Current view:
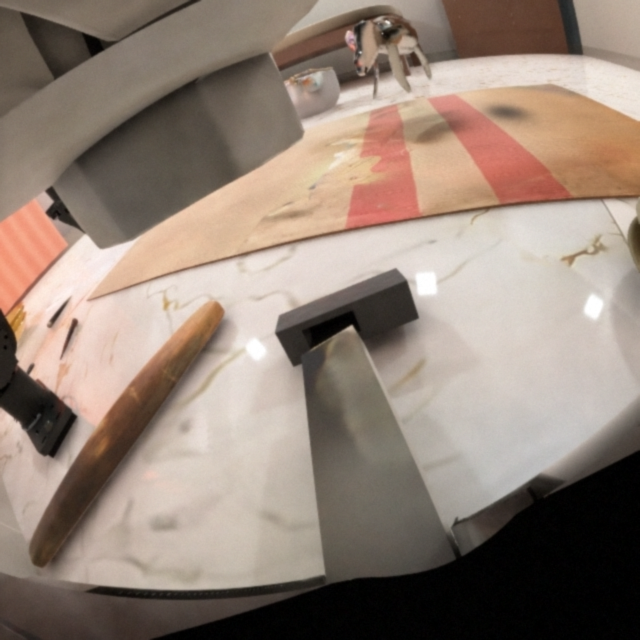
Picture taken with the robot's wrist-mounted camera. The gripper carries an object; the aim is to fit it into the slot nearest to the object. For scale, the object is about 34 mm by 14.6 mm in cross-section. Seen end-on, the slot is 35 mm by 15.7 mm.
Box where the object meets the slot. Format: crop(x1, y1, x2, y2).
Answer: crop(200, 260, 460, 520)
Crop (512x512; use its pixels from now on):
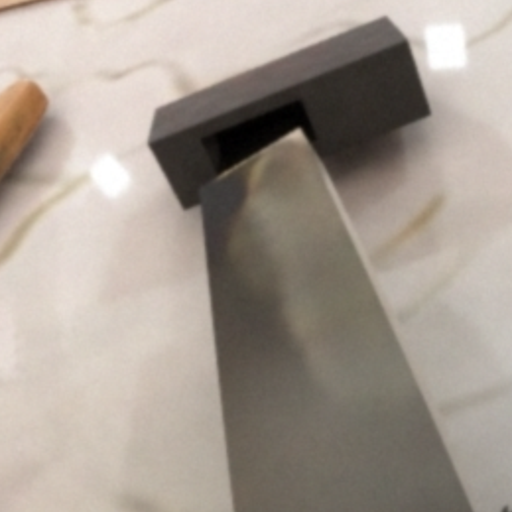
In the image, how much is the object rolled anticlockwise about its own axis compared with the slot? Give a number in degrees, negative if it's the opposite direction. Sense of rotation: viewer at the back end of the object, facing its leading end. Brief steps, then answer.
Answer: Across its leading end, its midline runs from (212, 205) to (311, 146)
Matched to the slot, that would run from (208, 198) to (315, 153)
So it's rolled about 9° anticlockwise
Final answer: 9
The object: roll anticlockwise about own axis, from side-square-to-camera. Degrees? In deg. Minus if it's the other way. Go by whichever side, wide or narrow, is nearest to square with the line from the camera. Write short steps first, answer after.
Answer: Across its leading end, its midline runs from (212, 205) to (311, 146)
Square to the camera, that would run from (205, 192) to (317, 160)
So it's rolled about 17° anticlockwise
Final answer: 17
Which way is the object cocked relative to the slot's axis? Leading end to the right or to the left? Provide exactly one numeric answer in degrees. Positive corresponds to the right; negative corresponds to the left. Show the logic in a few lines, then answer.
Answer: Leading end at (261, 176)
50 mm back along its center line: (290, 278)
If it were straight, that would be at (272, 284)
The difference has a component of 18.3 px to the right
At about 4.47 px/mm, that's 18.3 / 4.47 = 4.1 mm
Its back end leans asin(4.1 / 50) = 5° that way, so its leading end points to the left
Final answer: -5
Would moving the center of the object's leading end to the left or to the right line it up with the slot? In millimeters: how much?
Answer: 0.5 mm right
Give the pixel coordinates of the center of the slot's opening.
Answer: (259, 139)
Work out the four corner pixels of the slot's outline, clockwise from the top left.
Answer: (199, 138), (300, 98), (317, 139), (219, 177)
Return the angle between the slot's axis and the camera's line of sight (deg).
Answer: 26
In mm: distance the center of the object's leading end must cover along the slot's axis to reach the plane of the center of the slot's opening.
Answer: 23.9 mm
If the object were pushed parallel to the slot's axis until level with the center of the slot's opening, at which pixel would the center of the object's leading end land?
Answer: (257, 140)
